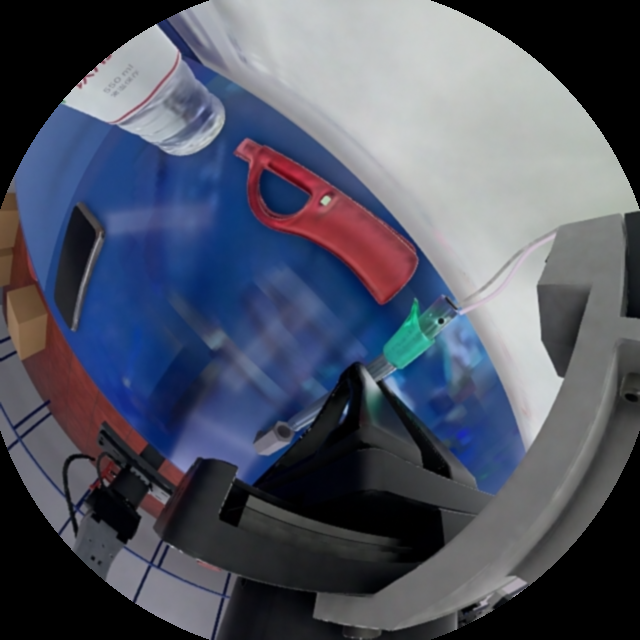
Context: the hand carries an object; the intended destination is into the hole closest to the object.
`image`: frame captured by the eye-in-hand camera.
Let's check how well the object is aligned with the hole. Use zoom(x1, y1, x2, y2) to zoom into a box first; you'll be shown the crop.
zoom(220, 370, 320, 470)
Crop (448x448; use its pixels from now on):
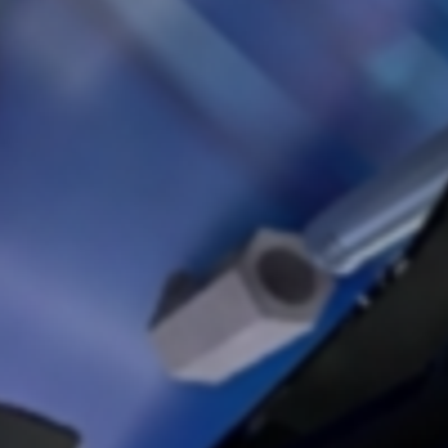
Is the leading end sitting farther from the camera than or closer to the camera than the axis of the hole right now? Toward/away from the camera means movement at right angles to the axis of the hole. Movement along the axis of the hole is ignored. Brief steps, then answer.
Leading end at (327, 249), hole at (286, 276)
Gap along the axis ≈ 21.3 mm
Pushed straight in, it lands at (270, 289)
Its miss has a component of 21.0 px closer to the camera
Scale that way ≈ 4.58 px/mm
Offset = 21.0 / 4.58 = 4.6 mm
So: closer
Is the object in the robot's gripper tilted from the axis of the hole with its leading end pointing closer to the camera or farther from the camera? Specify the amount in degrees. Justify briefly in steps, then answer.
If it were straight, the object would be seen about 36° from end-on
It's seen about 34° from end-on
Its rear end leans 36 - 34 = 2° closer to the camera, so its leading end points farther from the camera
So: 2 degrees farther
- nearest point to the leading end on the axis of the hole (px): (344, 235)
